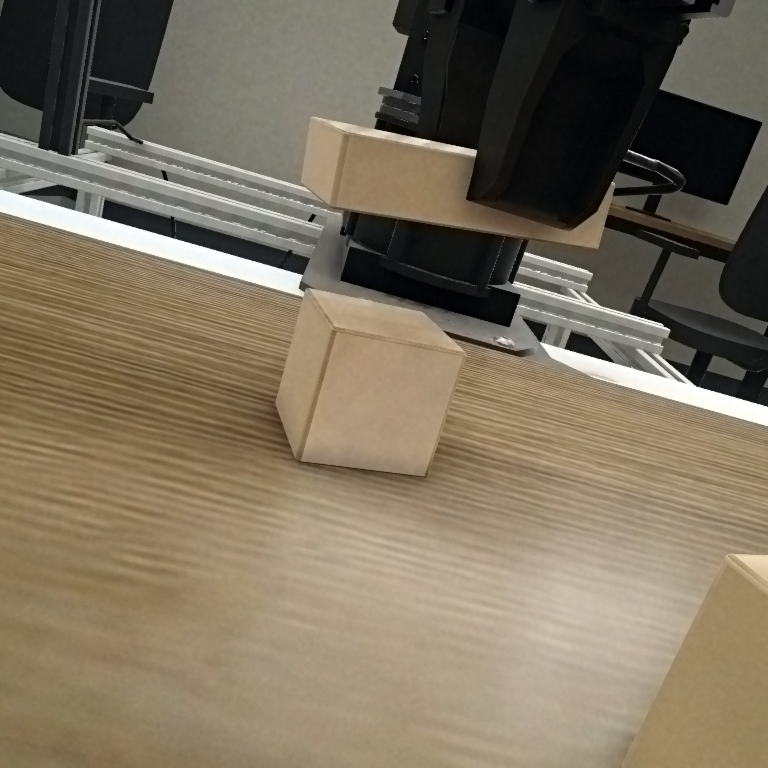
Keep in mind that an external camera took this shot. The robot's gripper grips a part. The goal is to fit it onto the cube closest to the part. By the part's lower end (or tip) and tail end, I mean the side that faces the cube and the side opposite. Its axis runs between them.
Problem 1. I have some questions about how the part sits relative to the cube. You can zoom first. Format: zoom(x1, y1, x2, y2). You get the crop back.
zoom(200, 20, 610, 430)
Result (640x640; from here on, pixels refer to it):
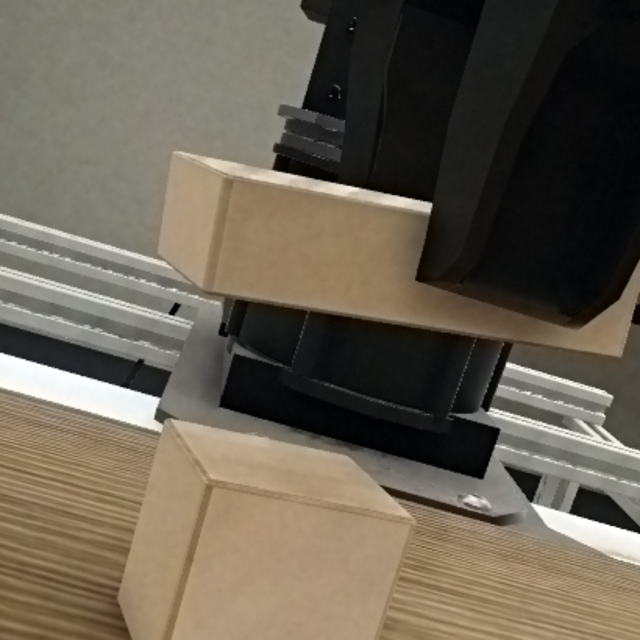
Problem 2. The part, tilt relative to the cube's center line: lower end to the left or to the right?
right
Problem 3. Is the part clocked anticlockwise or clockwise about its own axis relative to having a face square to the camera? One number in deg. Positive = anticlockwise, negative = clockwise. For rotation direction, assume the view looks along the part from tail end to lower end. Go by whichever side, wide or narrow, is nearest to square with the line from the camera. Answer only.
24
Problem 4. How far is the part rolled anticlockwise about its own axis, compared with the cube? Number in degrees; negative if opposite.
1
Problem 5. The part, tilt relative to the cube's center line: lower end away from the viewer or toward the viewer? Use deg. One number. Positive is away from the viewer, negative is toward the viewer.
2
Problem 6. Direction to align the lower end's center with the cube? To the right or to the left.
left
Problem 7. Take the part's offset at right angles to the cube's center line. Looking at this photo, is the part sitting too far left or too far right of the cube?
It's sitting too far right.
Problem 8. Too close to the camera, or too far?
Too far.
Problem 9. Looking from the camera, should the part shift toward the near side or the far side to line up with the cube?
Near side
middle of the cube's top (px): (286,465)
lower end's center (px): (388,308)
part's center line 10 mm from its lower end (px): (405,235)
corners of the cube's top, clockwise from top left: (161,414), (350,454), (422,521), (205,479)
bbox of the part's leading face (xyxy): [155, 255, 626, 361]
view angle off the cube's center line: 76°
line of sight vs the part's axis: 83°
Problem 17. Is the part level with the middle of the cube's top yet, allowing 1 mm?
no
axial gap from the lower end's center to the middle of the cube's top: 24.1 mm
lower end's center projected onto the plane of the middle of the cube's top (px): (338,470)
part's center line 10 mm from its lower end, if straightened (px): (411,236)
